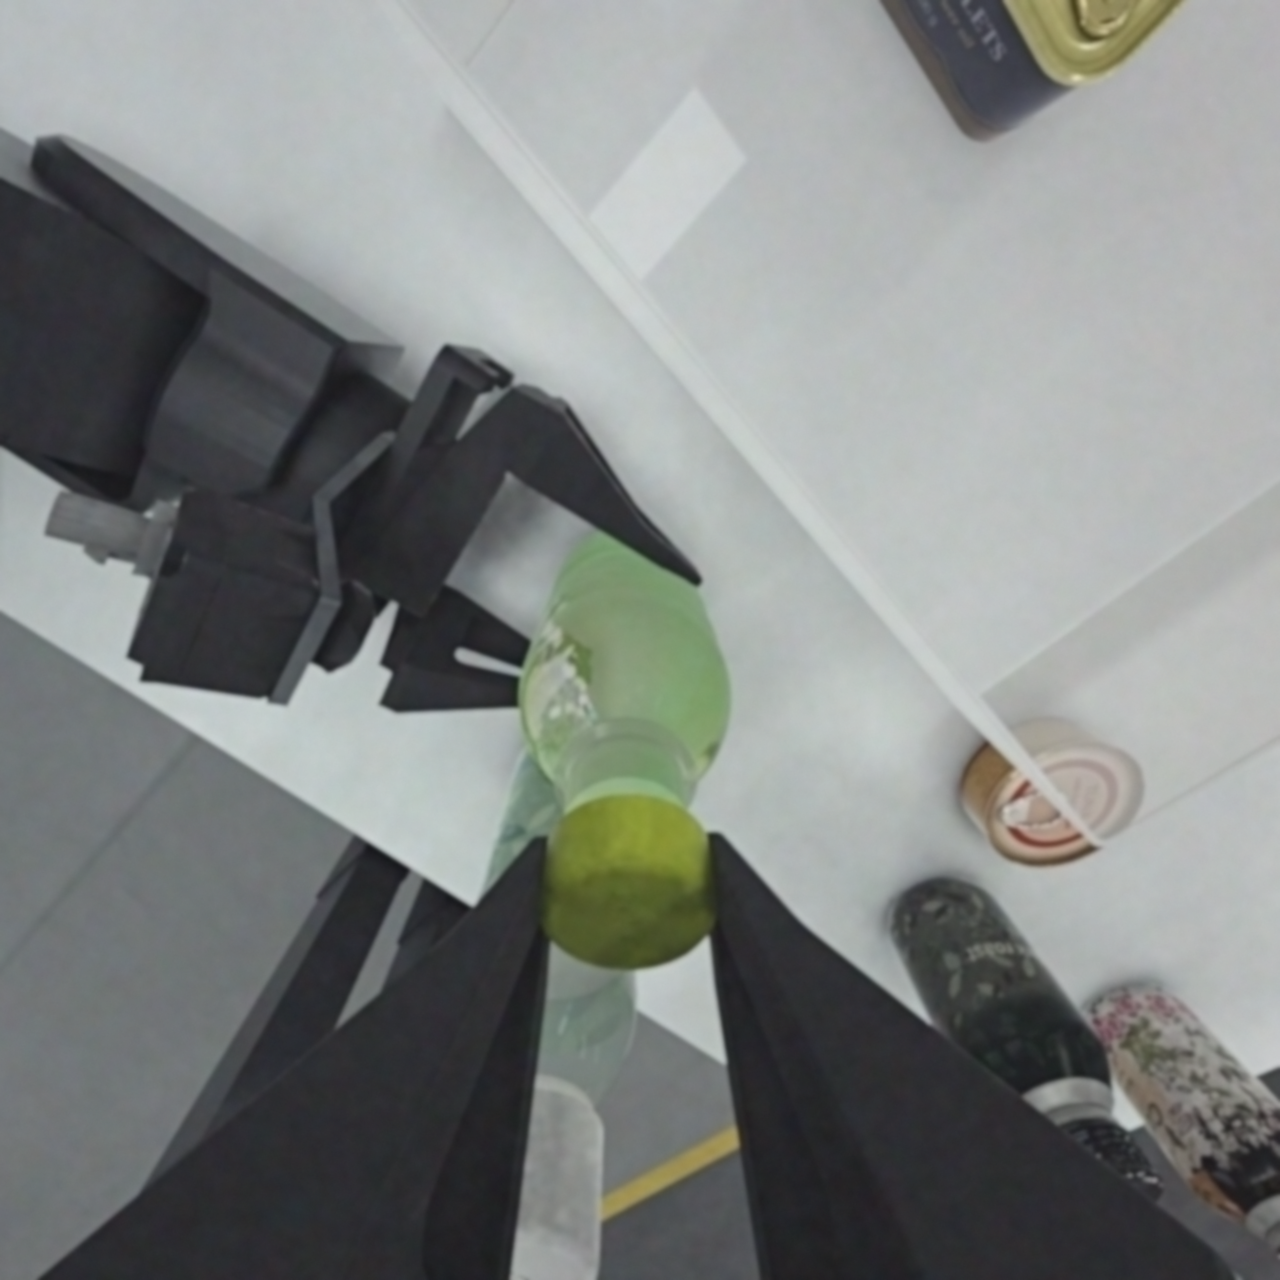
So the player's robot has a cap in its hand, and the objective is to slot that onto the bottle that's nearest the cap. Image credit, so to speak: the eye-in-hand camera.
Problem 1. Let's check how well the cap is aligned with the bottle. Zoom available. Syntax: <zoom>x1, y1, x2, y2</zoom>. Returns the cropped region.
<zoom>500, 660, 780, 940</zoom>
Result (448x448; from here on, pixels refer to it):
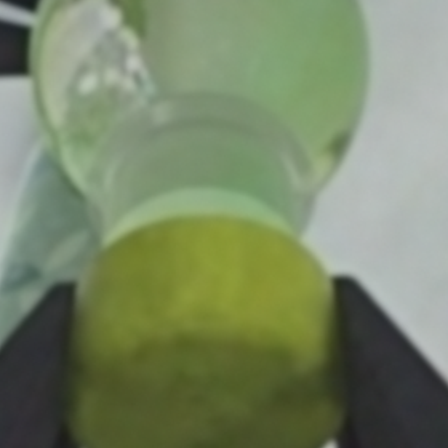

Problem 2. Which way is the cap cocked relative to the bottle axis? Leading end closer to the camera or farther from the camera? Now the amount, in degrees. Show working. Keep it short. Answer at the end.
Leading end at (205, 310)
10 mm back along its center line: (205, 387)
If it were straight, that would be at (206, 380)
The difference has a component of 7.2 px farther from the camera
At about 6.95 px/mm, that's 7.2 / 6.95 = 1.0 mm
Its tail end leans asin(1.0 / 10) = 6° that way, so its leading end points closer to the camera
So: Closer, 6°

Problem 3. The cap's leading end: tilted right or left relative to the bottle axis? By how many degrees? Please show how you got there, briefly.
Leading end at (205, 310)
10 mm back along its center line: (205, 387)
If it were straight, that would be at (206, 380)
The difference has a component of 1.6 px left
At about 9.42 px/mm, that's 1.6 / 9.42 = 0.2 mm
Its tail end leans asin(0.2 / 10) = 1° that way, so its leading end points right
So: Right, 1°

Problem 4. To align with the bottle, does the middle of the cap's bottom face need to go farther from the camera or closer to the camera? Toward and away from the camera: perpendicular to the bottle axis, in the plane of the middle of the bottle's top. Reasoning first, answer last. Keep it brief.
Leading end at (205, 310), bottle at (202, 272)
Gap along the axis ≈ 8.2 mm
Pushed straight on, it lands at (204, 261)
Its miss has a component of 10.8 px closer to the camera
Scale that way ≈ 6.31 px/mm
Offset = 10.8 / 6.31 = 1.7 mm
So: Farther
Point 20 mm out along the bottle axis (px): (203, 406)
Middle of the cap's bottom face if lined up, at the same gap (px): (202, 321)
